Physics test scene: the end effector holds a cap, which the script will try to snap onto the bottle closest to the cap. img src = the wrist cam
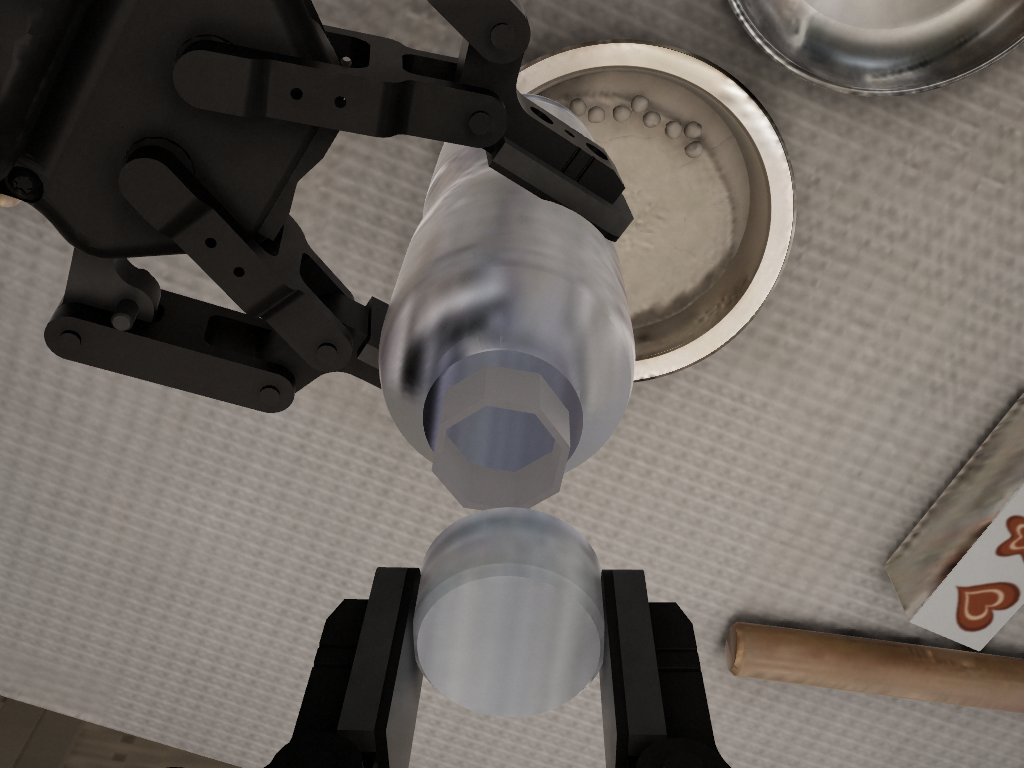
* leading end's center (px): [511, 582]
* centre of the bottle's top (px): [499, 459]
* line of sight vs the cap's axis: 39°
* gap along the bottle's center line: 21 mm
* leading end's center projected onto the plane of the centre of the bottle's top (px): [514, 512]
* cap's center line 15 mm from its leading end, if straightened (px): [508, 643]

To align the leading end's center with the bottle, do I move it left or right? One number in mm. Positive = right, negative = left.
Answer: -3

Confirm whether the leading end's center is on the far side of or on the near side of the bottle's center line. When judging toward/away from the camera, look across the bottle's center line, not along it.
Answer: far side
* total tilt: 1°
